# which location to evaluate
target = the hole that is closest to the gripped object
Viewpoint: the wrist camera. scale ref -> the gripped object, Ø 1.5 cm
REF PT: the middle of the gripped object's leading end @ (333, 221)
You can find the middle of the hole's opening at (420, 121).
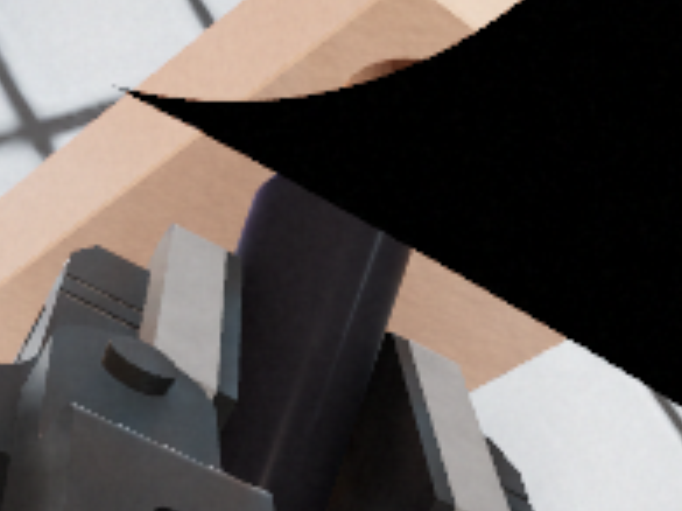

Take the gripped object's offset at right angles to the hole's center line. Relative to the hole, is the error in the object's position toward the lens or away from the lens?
Away from the lens
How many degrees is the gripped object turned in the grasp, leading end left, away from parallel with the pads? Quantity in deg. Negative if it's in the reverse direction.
0
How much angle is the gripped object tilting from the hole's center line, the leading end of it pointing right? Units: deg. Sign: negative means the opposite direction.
3
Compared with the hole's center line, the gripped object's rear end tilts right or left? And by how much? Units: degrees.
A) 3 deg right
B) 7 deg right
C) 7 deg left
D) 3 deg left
D
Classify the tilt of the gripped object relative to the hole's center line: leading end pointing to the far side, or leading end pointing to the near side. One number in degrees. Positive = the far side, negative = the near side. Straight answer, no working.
-5
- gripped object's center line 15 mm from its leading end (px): (286, 359)
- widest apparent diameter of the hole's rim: 172 px
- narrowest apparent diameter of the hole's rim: 118 px
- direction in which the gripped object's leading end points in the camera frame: [0.27, -0.69, 0.67]
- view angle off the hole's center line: 47 deg
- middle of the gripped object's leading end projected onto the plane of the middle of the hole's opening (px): (360, 126)
